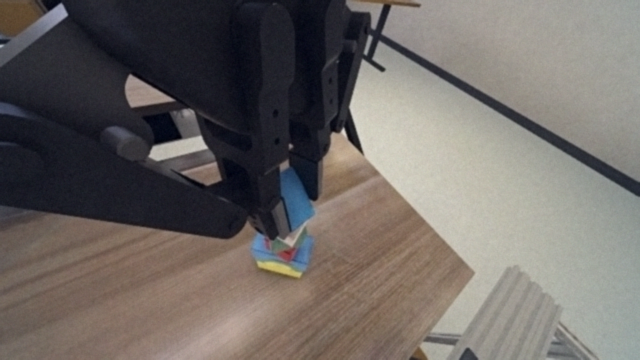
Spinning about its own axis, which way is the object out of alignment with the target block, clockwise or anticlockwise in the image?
It's out clockwise.

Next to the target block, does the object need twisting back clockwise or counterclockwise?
counterclockwise

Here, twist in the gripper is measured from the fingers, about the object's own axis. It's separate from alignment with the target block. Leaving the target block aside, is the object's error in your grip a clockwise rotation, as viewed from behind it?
Yes
